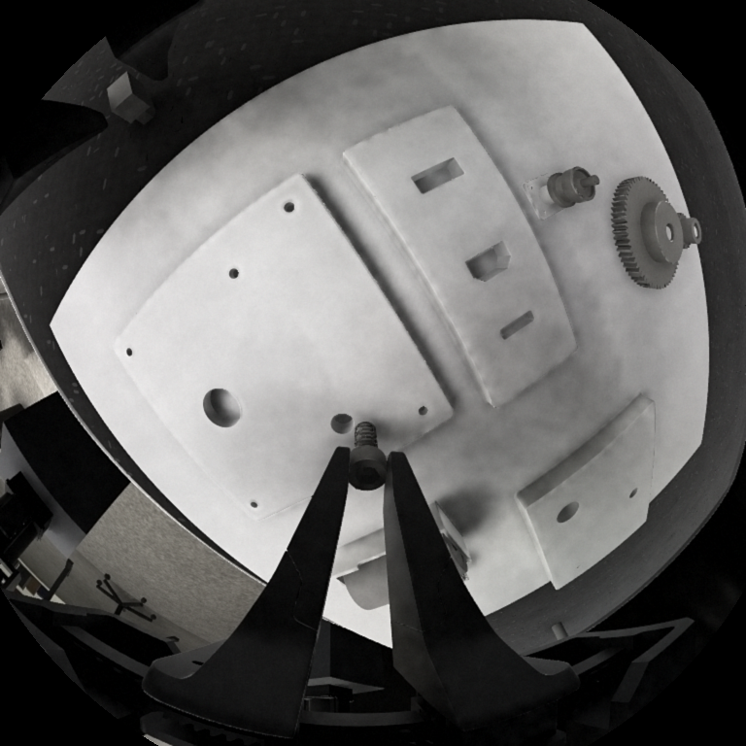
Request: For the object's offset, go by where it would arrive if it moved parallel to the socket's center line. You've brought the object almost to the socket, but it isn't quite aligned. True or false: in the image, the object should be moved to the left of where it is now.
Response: True
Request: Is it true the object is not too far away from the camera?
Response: No
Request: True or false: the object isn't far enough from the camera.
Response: False
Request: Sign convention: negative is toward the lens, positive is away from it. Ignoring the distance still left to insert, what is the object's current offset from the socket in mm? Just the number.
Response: 1.5
